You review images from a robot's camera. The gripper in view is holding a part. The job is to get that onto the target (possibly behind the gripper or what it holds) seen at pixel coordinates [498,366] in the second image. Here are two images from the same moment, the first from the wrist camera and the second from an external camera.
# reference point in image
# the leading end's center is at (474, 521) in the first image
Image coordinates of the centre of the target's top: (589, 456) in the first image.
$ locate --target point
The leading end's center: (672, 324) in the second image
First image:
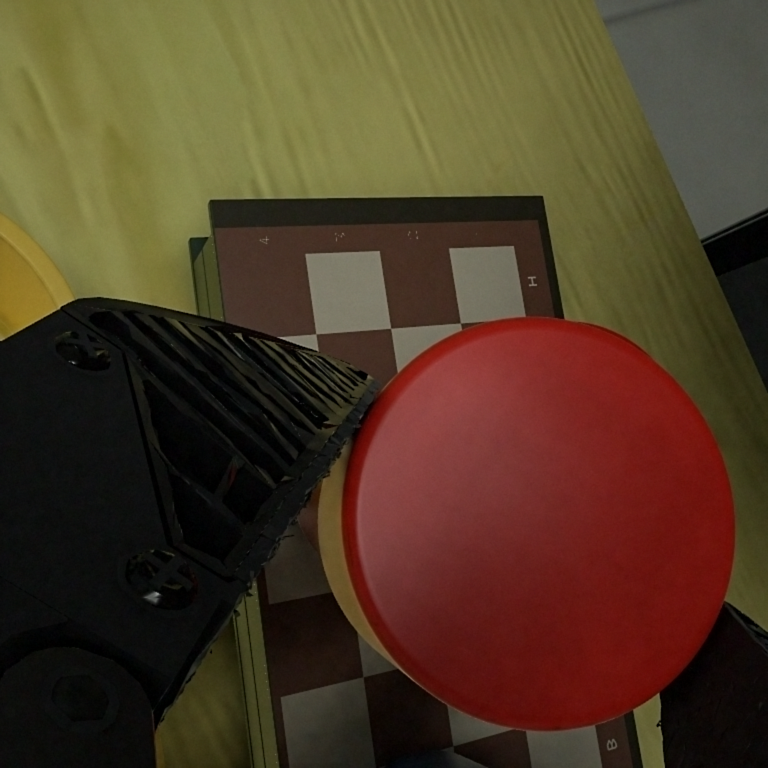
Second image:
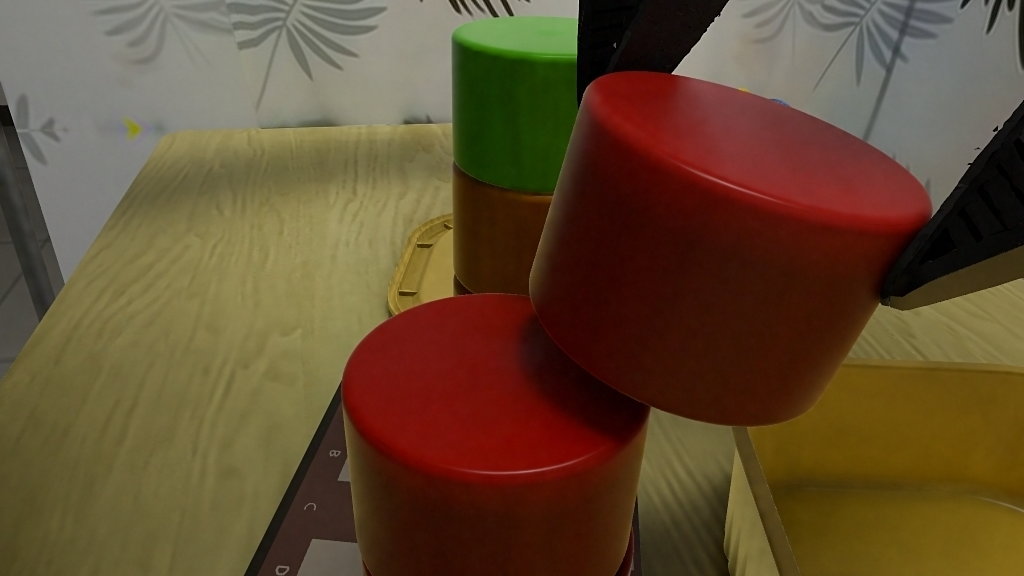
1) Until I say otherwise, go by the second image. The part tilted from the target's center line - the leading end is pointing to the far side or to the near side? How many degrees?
1° to the far side
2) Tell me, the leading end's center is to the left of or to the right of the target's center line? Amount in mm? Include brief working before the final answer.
Leading end at (672, 324), target at (498, 366)
Gap along the axis ≈ 6.6 mm
Pushed straight on, it lands at (667, 354)
Its miss has a component of 167.7 px right
Scale that way ≈ 5.61 px/mm
Offset = 167.7 / 5.61 = 29.9 mm
=> 29.9 mm right
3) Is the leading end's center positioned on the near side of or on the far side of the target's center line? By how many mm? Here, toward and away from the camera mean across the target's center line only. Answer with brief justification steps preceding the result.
The second image: leading end at (672, 324), target at (498, 366)
The first image: leading end at (474, 521), target at (589, 456)
Let g be the gap along the axis, d the offset away from the second image's camera, and s the offset to the right in the second image
s ≈ 29.9 mm
In the second image it looks 8.4 mm out along the axis: 0.81 g + 0.58 d - 0.08 s = 8.4
In the first image it looks 7.6 mm across the axis (down is positive): 1.0 d - 0.07 s = 7.6
Solving: g = 6.4 mm, d = 9.7 mm
=> 9.7 mm to the far side
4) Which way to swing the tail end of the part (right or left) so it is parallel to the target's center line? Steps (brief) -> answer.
Leading end at (672, 324)
30 mm back along its center line: (739, 172)
If it were straight, that would be at (699, 164)
The difference has a component of 40.6 px right
At about 6.47 px/mm, that's 40.6 / 6.47 = 6.3 mm
Its tail end leans asin(6.3 / 30) = 12° that way, so its leading end points left
=> Left
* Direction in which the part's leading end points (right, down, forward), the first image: [-0.17, 0.17, 0.97]
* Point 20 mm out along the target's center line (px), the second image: (501, 266)
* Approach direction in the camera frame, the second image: [-0.03, 0.87, 0.50]
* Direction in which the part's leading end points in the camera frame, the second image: [-0.24, 0.82, 0.52]
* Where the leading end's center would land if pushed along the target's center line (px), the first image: (457, 522)
